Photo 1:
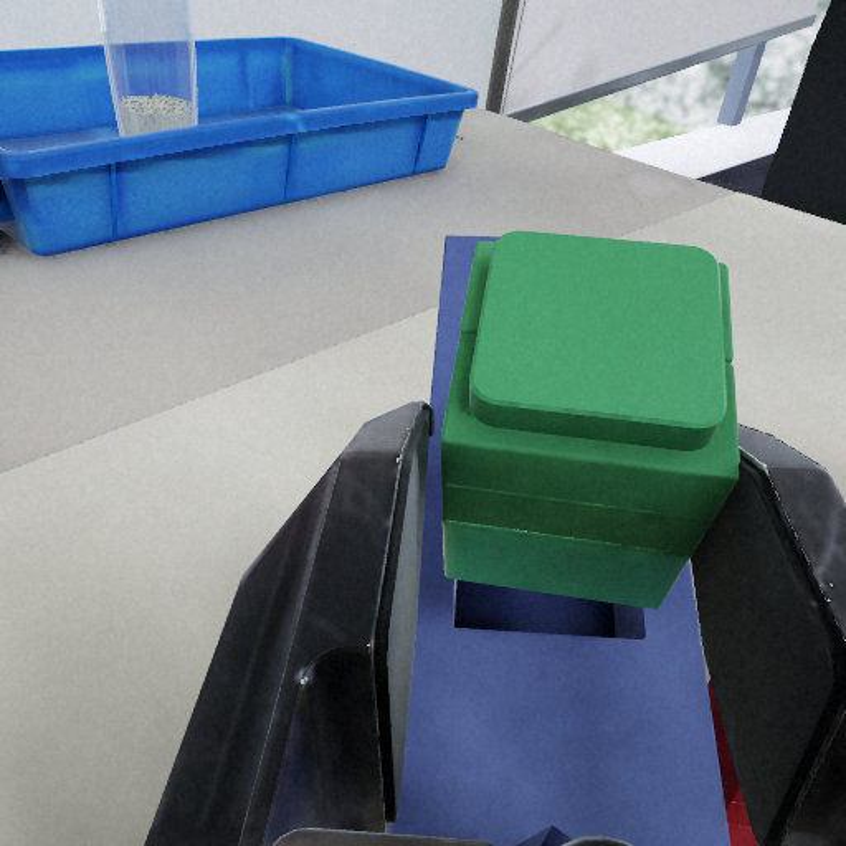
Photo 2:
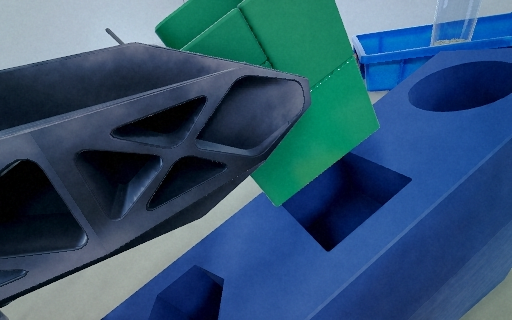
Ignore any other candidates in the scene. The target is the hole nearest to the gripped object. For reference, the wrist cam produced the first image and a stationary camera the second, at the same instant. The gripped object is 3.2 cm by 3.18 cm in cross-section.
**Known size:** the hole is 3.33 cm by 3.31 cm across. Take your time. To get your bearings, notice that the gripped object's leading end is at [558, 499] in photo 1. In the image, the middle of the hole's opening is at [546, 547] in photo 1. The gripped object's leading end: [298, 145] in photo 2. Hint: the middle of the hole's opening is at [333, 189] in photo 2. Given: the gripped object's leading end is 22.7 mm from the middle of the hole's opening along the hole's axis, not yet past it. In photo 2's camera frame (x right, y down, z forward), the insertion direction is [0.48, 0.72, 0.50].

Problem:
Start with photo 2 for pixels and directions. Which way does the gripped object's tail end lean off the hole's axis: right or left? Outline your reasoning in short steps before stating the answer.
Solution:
Leading end at [298, 145]
30 mm back along its center line: [241, 52]
If it were straight, that would be at [248, 47]
The difference has a component of 7.9 px left
At about 4.36 px/mm, that's 7.9 / 4.36 = 1.8 mm
Its tail end leans asin(1.8 / 30) = 3° that way, so its leading end points right
Answer: left

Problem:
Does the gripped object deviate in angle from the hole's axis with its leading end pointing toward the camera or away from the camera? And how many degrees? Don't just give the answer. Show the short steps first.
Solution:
If it were straight, the gripped object would be seen about 58° from end-on
It's seen about 57° from end-on
Its tail end leans 58 - 57 = 1° toward the camera, so its leading end points away from the camera
Answer: away, 1 deg

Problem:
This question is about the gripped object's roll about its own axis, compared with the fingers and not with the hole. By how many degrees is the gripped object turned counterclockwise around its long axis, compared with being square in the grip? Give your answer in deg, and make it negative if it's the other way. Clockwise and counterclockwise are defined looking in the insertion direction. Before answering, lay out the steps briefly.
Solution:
Across its leading end, its midline runs from [255, 178] to [340, 112]
Square in the fingers, that would run from [257, 180] to [337, 111]
So it's rolled about 6° clockwise
Answer: -6

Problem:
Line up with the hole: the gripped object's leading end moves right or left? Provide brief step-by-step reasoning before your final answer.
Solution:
Leading end at [298, 145], hole at [333, 189]
Gap along the axis ≈ 22.7 mm
Pushed straight in, it lands at [324, 195]
Its miss has a component of 10.5 px left
Scale that way ≈ 3.0 px/mm
Offset = 10.5 / 3.0 = 3.5 mm
Answer: right

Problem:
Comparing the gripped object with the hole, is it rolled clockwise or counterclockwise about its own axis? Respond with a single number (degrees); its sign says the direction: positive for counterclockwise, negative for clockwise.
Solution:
-5

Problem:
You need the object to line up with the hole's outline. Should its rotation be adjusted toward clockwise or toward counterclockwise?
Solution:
It should be adjusted toward counterclockwise.
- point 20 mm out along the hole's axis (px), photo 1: [559, 489]
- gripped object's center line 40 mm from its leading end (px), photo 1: [596, 336]
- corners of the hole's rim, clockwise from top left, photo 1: [460, 468], [630, 477], [646, 640], [451, 627]
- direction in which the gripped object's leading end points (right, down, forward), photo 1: [0.04, 0.55, 0.83]
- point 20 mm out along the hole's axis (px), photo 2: [311, 145]
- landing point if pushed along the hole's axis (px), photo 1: [544, 565]
